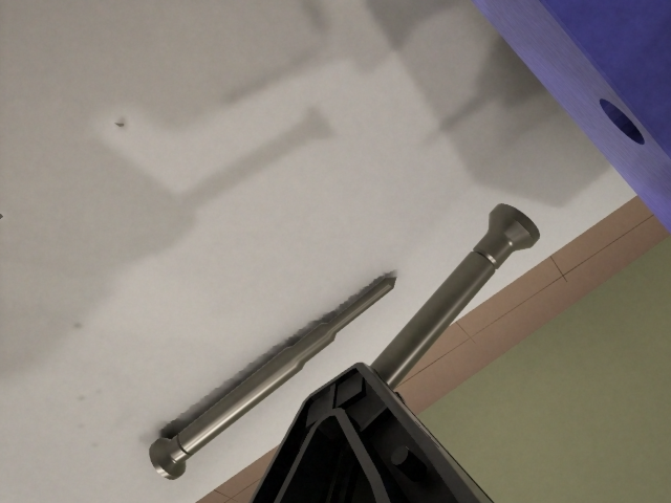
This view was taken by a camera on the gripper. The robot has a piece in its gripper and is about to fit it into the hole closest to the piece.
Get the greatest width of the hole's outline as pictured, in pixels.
63 px
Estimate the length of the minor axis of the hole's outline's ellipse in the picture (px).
14 px
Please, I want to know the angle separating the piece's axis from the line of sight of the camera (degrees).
67°
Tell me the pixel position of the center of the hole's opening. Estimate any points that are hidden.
[621, 121]
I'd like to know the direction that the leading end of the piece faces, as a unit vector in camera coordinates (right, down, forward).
[0.67, -0.72, 0.16]
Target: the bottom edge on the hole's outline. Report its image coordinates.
[643, 144]
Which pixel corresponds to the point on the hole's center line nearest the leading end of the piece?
[512, 213]
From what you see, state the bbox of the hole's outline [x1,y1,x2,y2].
[599, 98, 644, 144]
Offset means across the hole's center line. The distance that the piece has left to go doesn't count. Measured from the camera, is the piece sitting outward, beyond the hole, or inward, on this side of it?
Inward
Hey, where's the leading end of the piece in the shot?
[518, 220]
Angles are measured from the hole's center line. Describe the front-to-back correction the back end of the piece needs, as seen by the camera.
Leaning away from the camera
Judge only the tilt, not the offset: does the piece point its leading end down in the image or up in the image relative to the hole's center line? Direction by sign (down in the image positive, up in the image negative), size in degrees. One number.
-8
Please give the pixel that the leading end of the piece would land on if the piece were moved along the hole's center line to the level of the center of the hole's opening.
[631, 126]
